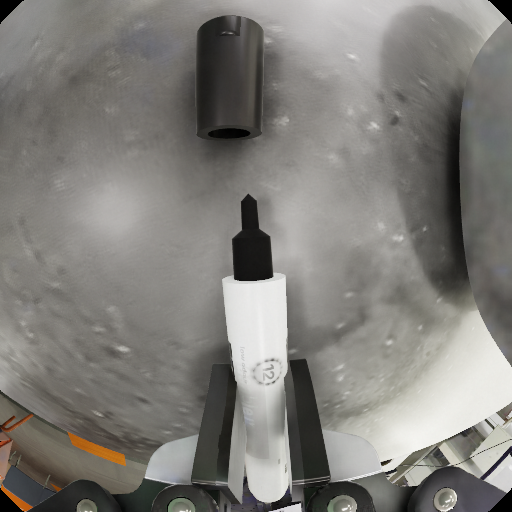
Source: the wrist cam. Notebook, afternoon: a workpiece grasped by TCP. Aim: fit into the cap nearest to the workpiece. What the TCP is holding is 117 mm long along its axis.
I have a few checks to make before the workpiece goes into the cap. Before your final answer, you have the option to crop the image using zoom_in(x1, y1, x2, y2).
zoom_in(90, 60, 380, 350)
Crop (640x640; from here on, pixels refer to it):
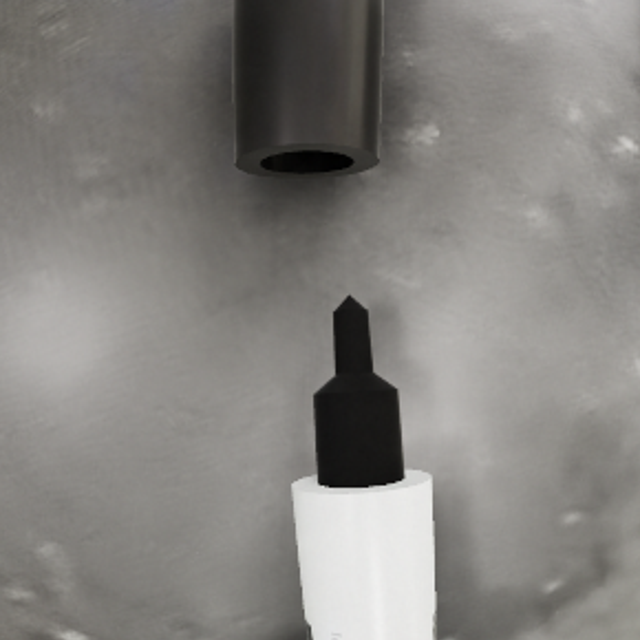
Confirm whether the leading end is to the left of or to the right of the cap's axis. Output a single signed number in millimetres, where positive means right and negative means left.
4.6
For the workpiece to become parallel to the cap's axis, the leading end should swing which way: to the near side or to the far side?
near side
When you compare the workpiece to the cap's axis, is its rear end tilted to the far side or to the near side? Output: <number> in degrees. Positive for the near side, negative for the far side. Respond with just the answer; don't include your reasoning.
11
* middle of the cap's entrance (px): (307,163)
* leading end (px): (349,294)
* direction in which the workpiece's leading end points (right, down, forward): [-0.06, -0.99, -0.08]
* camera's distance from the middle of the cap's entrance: 6.1 cm
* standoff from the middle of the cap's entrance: 15.2 mm
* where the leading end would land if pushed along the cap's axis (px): (347,163)
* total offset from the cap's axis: 4.6 mm
